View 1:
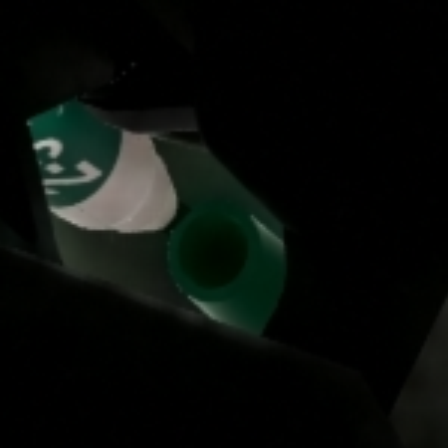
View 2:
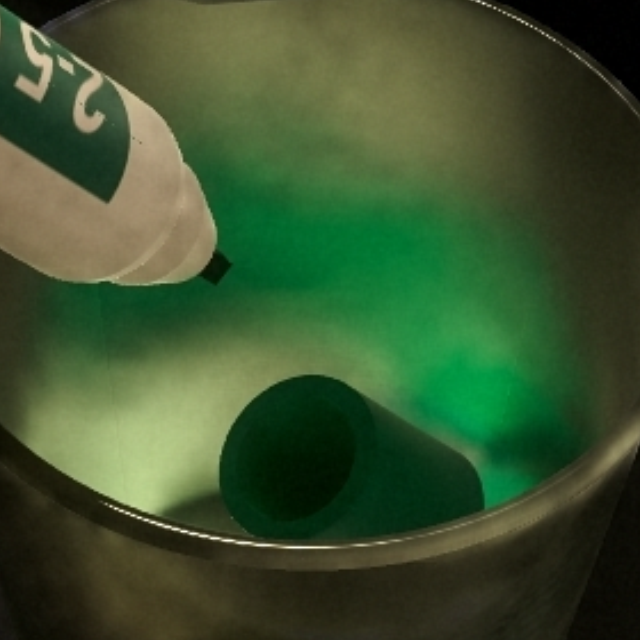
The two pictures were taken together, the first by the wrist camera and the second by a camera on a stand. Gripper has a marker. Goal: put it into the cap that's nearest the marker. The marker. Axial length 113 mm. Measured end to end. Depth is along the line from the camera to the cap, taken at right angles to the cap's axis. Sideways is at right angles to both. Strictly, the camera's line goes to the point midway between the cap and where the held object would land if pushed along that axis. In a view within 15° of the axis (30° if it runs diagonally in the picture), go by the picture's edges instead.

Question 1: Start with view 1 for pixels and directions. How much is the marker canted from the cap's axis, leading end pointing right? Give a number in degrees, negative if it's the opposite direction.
4
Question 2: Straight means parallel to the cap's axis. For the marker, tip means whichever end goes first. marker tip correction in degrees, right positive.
-4
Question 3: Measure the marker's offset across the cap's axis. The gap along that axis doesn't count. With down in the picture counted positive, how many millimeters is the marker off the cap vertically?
7 mm
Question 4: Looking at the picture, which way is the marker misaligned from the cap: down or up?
Down
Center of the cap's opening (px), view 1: (212, 249)
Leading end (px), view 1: (179, 217)
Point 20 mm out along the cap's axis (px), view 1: (158, 204)
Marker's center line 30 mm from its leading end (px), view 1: (73, 143)
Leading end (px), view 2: (212, 262)
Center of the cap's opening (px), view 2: (295, 457)
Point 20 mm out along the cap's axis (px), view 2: (189, 382)
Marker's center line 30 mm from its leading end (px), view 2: (41, 153)
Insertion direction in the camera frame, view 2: [0.48, 0.32, 0.82]
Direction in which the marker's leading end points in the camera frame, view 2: [0.48, 0.26, 0.84]
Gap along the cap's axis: 29 mm
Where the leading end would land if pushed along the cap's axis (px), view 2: (365, 376)
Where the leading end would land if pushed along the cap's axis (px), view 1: (258, 283)
